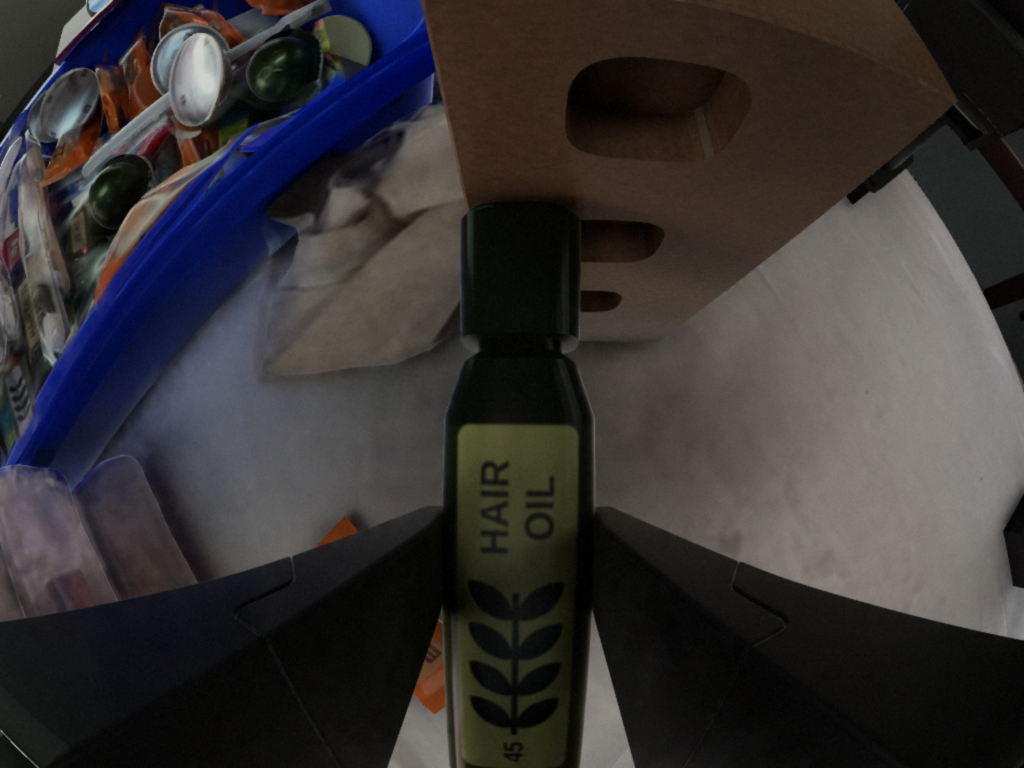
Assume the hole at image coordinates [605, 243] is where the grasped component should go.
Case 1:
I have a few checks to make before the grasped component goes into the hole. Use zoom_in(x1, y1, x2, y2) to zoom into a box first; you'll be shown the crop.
zoom_in(100, 0, 730, 630)
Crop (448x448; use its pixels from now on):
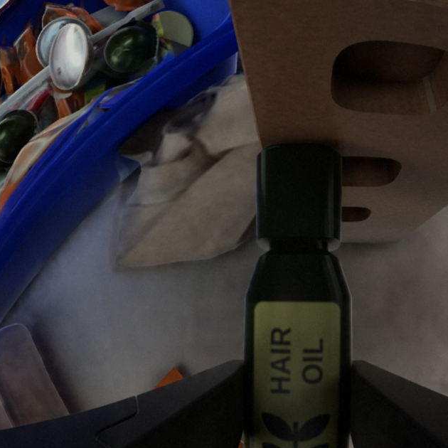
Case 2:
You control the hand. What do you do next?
Move the grasped component 17.4 mm right and 13.7 mm away from the camera. Then push it straight in.
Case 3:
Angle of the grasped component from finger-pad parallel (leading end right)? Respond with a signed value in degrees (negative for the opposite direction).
0
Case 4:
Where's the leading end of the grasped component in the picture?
(299,158)
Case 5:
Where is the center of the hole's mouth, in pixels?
(359,173)
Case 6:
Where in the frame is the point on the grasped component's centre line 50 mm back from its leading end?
(297,344)
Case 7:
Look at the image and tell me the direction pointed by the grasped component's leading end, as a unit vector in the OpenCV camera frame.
[0.01, -0.99, 0.12]
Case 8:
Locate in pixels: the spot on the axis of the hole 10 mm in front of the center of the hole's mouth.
(361,202)
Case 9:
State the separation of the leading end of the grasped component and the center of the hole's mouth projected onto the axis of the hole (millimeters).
1.3 mm
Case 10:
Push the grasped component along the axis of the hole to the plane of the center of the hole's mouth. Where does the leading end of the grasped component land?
(299,154)
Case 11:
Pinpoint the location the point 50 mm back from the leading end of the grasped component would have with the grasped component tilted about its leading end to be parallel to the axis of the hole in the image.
(299,344)
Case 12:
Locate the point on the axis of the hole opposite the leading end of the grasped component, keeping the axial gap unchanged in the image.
(359,176)
